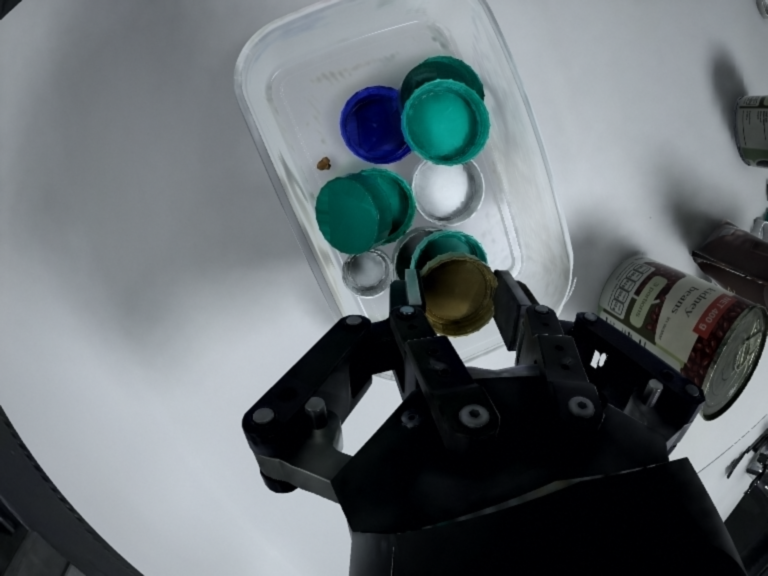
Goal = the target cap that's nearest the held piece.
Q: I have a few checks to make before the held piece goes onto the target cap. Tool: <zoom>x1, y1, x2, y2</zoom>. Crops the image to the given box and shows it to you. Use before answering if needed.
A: <zoom>380, 200, 530, 350</zoom>
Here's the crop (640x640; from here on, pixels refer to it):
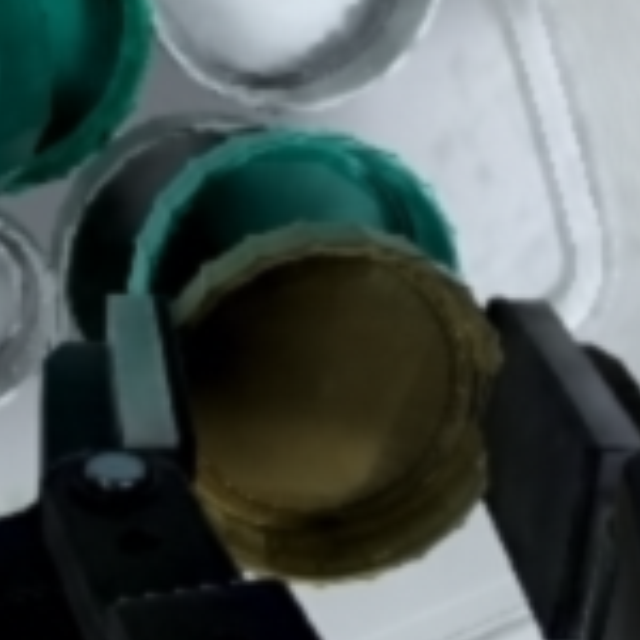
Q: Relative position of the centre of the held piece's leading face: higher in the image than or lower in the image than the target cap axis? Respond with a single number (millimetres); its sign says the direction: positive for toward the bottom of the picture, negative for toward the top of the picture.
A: 6
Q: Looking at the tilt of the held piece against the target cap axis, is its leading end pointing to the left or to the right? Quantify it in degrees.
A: right, 7°
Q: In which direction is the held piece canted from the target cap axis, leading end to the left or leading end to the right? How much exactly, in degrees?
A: right, 7°
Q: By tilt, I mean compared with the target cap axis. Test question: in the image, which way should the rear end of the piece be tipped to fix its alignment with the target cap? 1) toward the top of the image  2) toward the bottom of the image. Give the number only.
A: 1
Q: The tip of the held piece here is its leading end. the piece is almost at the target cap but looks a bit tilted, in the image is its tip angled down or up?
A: its tip is angled up.
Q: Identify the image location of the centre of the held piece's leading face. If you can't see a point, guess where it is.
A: [316, 383]
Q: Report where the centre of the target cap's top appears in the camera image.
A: [307, 304]
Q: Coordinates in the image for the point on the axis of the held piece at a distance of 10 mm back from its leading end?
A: [331, 418]
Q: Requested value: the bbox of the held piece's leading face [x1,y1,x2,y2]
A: [143, 216, 482, 539]
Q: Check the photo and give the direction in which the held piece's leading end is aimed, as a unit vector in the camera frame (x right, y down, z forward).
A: [0.03, -0.37, 0.93]
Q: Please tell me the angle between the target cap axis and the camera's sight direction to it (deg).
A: 23°
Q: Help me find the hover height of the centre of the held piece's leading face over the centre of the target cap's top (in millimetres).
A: 11 mm
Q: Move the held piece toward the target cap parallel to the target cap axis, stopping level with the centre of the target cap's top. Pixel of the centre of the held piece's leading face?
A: [290, 353]
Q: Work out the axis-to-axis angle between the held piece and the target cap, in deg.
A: 8°
